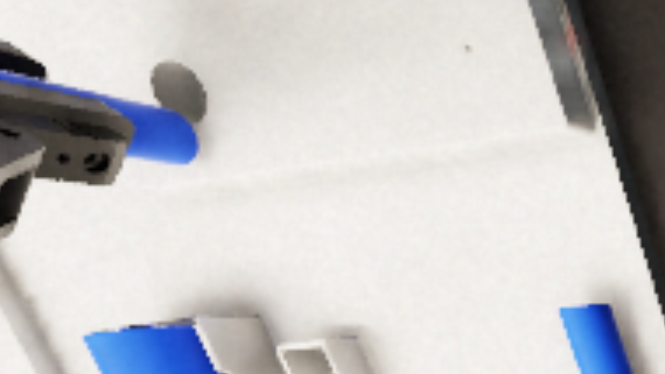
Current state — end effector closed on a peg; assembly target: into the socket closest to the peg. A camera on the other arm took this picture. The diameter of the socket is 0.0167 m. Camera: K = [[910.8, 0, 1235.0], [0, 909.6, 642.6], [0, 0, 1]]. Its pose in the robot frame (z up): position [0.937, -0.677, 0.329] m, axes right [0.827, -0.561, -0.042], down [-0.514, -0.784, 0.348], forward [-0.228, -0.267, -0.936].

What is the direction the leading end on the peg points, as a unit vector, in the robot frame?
[-0.11, 0.04, -0.99]
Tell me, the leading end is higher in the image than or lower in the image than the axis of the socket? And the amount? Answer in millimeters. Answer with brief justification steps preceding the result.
Leading end at [170, 137], socket at [178, 92]
Gap along the axis ≈ 2.8 mm
Pushed straight in, it lands at [180, 138]
Its miss has a component of 49.3 px toward the bottom of the picture
Scale that way ≈ 3.71 px/mm
Offset = 49.3 / 3.71 = 13.3 mm
So: 13.3 mm lower
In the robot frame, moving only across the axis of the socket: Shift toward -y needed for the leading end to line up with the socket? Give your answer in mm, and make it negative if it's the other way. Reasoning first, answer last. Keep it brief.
Move toward the bottom of the picture ≈ -13.3 mm, along [-0.69, -0.73, 0.00]
Move further from the camera ≈ -2.8 mm, along [-0.73, 0.69, 0.00]
y: -13.3 × -0.73 + -2.8 × 0.69 = 7.8 mm
So: -7.8
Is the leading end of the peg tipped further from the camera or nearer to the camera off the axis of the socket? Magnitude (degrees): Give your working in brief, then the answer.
If it were straight, the peg would be seen about 49° from end-on
It's seen about 43° from end-on
Its rear end leans 49 - 43 = 6° nearer to the camera, so its leading end points further from the camera
So: 6° further
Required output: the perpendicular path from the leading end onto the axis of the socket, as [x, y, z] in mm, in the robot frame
[11.2, 7.7, 0.0]
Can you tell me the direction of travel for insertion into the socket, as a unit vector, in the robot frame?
[0.00, 0.00, -1.00]
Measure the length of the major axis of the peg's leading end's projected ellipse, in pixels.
69
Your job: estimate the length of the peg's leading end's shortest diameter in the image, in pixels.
48
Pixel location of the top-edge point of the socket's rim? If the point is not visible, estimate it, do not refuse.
[172, 60]
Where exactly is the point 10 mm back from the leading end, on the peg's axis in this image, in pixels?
[135, 130]
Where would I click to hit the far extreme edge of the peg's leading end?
[140, 131]
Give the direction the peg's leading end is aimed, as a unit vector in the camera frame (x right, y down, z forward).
[-0.07, -0.32, 0.95]
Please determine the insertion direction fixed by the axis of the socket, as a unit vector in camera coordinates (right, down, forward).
[0.04, -0.35, 0.94]
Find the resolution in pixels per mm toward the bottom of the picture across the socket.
3.8
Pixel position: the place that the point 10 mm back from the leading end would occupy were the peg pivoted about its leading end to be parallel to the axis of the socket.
[132, 131]
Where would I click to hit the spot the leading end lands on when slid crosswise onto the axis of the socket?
[168, 90]
